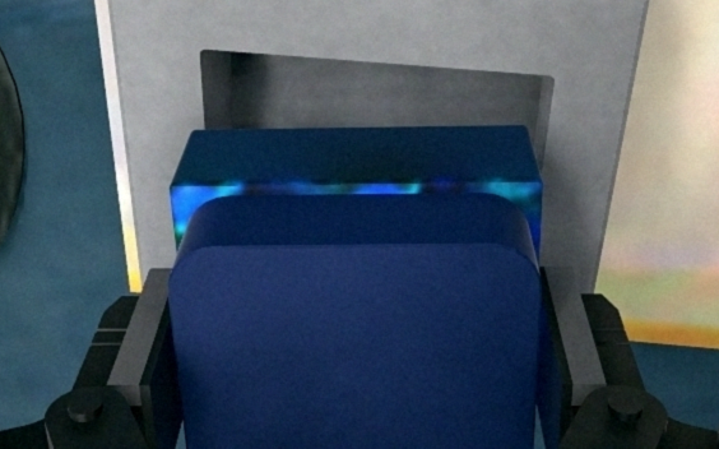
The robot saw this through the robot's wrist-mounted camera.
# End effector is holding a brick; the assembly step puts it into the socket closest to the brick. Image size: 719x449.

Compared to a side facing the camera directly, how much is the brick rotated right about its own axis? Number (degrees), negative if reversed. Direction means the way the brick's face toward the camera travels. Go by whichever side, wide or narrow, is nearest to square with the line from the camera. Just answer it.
-3

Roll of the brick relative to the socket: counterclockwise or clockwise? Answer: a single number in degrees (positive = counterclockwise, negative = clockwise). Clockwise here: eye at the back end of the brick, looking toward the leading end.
3

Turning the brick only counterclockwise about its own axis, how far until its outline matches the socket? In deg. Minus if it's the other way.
-3

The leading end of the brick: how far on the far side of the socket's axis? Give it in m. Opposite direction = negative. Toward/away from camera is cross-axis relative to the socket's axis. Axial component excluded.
0.0104

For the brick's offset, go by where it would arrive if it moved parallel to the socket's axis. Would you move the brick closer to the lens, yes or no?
Yes

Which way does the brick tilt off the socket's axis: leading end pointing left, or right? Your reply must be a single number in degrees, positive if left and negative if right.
4

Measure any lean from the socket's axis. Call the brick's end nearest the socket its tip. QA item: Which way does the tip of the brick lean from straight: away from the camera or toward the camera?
The tip leans 9° away from the camera.

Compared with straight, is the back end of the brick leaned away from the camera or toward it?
Toward the camera
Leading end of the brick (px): [362, 269]
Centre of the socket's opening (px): [369, 204]
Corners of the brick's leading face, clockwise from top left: [190, 127], [528, 122], [516, 397], [217, 398]
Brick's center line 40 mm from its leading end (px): [357, 396]
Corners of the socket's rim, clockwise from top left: [199, 48], [555, 76], [517, 340], [217, 310]
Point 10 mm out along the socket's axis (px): [364, 236]
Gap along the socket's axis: 0.0078 m
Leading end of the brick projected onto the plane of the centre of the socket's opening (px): [366, 245]
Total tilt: 10°
